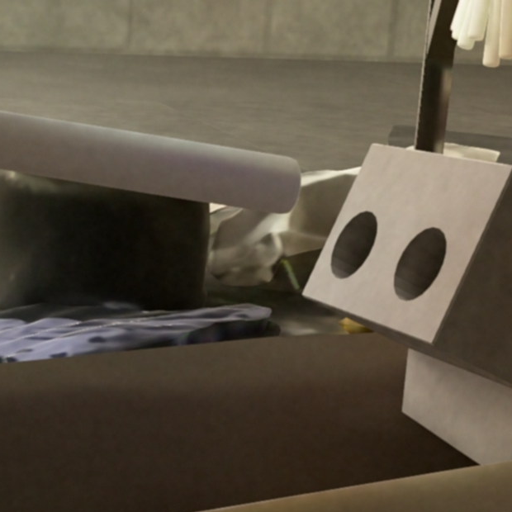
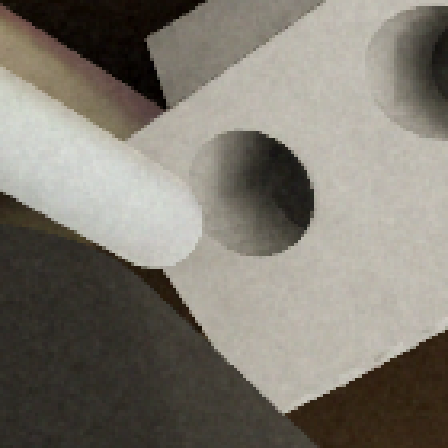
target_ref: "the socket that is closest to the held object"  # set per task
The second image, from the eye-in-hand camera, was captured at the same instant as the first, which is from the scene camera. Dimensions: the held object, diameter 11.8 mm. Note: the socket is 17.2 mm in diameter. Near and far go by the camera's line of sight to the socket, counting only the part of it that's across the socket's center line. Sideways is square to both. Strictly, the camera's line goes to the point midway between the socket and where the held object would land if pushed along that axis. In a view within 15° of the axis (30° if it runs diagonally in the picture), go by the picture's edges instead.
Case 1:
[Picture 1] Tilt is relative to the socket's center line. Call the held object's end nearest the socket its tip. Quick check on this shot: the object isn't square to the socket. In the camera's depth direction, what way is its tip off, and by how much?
Toward the camera, 8°
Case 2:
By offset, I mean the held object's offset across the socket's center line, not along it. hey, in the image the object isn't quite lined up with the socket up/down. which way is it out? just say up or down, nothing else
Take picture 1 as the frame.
up
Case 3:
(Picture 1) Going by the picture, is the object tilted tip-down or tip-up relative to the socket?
tip-up
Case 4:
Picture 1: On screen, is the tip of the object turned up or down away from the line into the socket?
up
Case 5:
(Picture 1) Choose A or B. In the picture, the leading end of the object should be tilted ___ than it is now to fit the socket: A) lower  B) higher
A
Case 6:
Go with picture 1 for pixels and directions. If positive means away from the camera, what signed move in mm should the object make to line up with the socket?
-1.3 mm
